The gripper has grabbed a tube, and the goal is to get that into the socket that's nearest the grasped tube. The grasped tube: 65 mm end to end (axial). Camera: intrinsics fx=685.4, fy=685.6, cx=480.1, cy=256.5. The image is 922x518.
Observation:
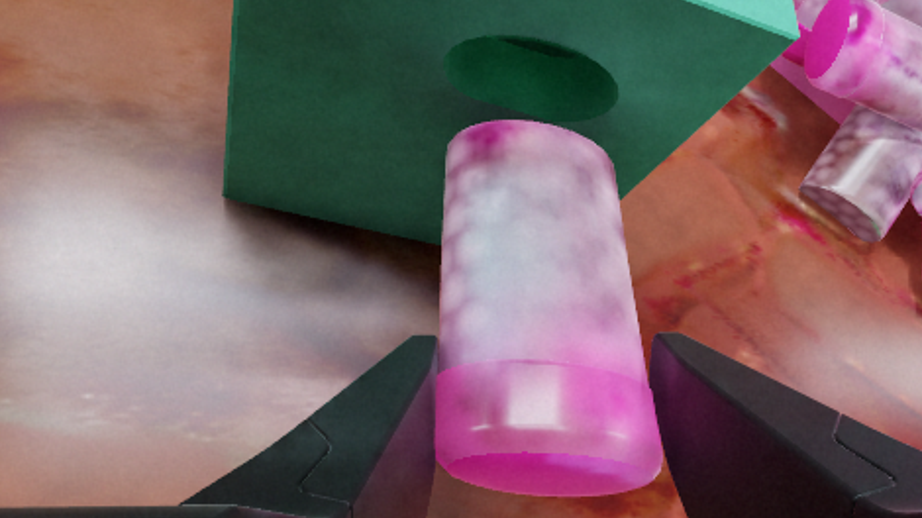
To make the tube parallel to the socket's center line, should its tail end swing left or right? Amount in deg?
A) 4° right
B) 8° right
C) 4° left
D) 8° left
C

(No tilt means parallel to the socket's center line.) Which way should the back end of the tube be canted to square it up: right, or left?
It should be canted left.

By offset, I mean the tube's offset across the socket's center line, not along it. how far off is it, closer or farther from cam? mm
farther, 9.2 mm

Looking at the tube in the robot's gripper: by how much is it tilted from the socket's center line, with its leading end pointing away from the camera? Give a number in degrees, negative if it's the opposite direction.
+7
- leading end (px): (534,156)
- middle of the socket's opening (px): (534,79)
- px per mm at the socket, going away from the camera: 3.5
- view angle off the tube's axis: 48°
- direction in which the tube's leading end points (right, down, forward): [0.00, -0.84, 0.55]
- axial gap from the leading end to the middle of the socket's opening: 11.9 mm
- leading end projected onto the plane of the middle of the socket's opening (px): (535,109)
